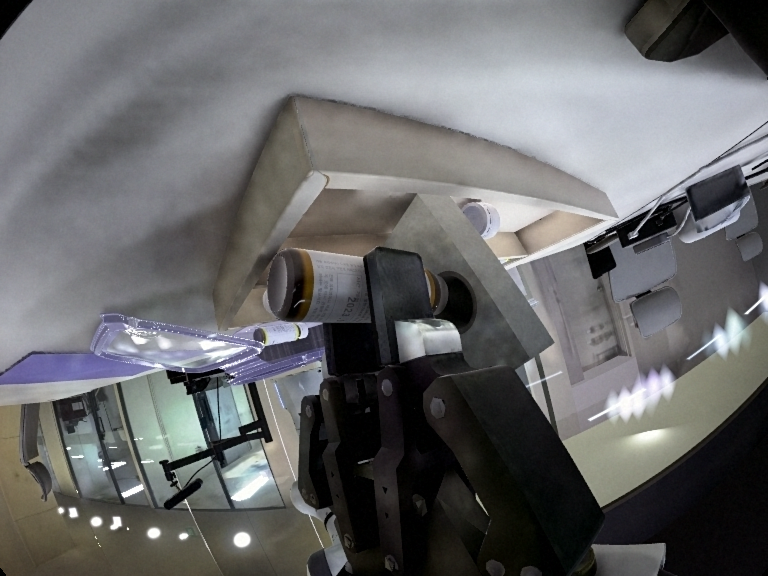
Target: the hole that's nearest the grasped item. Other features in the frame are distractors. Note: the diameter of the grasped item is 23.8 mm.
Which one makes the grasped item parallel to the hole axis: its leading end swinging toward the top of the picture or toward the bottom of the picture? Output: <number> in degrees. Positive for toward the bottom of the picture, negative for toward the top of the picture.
-11
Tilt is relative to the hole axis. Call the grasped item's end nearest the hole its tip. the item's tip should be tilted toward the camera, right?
yes
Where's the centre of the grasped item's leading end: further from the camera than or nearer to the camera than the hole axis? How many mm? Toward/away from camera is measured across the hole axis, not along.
Further, 4.2 mm
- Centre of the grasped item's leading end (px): [432, 294]
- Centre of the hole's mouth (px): [450, 303]
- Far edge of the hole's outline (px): [430, 307]
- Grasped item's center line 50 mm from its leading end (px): [333, 288]
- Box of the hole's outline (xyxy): [430, 275, 473, 330]
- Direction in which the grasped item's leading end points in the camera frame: [0.78, 0.06, 0.62]
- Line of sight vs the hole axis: 41 degrees
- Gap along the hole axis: 5.4 mm
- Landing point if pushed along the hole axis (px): [440, 293]
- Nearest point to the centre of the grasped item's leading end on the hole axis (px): [442, 305]
